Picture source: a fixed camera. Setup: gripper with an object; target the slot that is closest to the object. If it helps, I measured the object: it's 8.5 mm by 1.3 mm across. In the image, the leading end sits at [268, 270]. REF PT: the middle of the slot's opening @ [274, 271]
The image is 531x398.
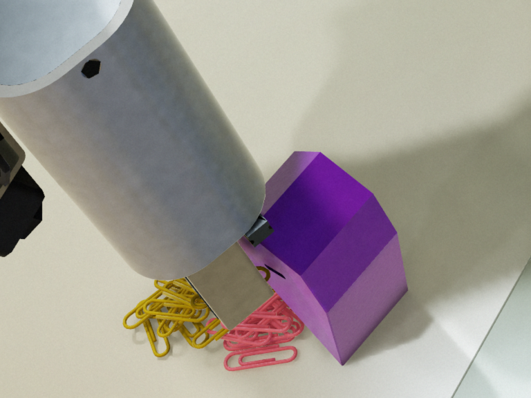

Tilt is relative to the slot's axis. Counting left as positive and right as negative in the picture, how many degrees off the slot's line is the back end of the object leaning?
21°
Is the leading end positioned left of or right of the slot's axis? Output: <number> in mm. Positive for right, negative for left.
-1.8
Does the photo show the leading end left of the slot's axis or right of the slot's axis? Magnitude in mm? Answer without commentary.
1.8 mm left
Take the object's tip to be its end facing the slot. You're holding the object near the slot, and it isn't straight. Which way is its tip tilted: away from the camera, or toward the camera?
away
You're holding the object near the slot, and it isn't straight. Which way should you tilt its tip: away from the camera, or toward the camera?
toward
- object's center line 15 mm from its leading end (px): [230, 289]
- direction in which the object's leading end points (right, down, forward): [0.85, -0.40, 0.33]
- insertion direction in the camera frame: [0.65, -0.73, 0.23]
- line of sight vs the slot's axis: 78°
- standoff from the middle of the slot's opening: 1.3 mm
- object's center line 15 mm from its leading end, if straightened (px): [239, 303]
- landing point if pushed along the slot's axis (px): [271, 267]
